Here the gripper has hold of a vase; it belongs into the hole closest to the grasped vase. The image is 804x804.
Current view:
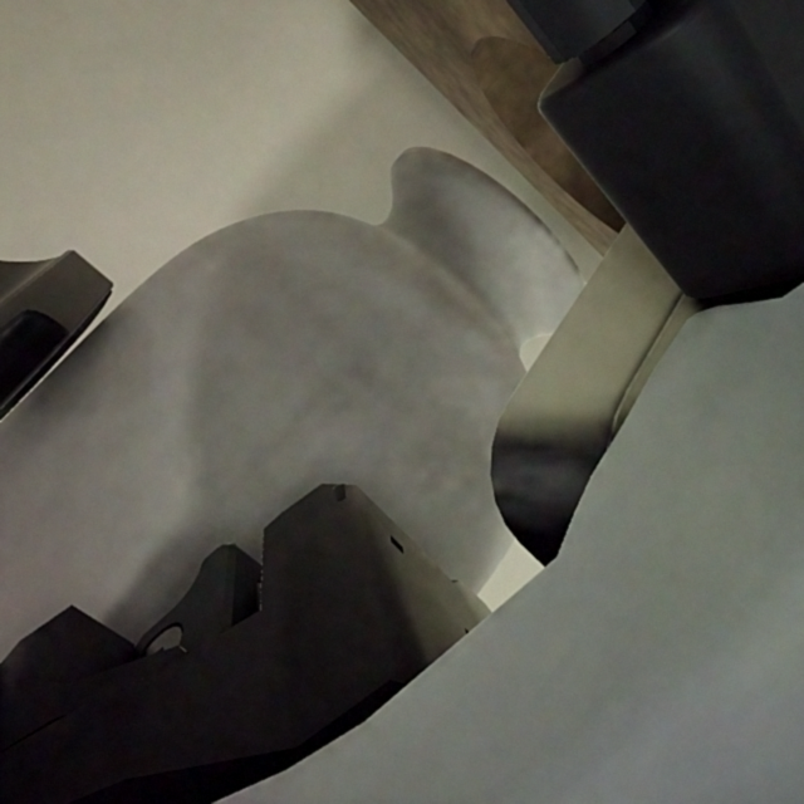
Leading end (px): (490, 243)
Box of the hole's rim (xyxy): [471, 36, 712, 265]
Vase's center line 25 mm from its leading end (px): (403, 342)
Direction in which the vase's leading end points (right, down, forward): [0.65, -0.75, 0.13]
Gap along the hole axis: 0.0254 m
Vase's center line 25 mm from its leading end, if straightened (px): (400, 343)
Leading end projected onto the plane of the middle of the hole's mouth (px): (585, 138)

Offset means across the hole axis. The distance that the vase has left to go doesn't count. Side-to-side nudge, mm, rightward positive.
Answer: 2.8 mm

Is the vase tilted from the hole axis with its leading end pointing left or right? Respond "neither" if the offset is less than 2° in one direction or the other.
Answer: neither

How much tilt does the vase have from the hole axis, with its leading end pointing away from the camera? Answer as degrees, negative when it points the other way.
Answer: 13

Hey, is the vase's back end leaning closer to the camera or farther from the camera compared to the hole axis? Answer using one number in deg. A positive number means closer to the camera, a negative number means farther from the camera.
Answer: 13

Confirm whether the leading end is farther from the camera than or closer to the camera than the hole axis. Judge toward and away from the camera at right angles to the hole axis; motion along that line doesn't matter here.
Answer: Closer
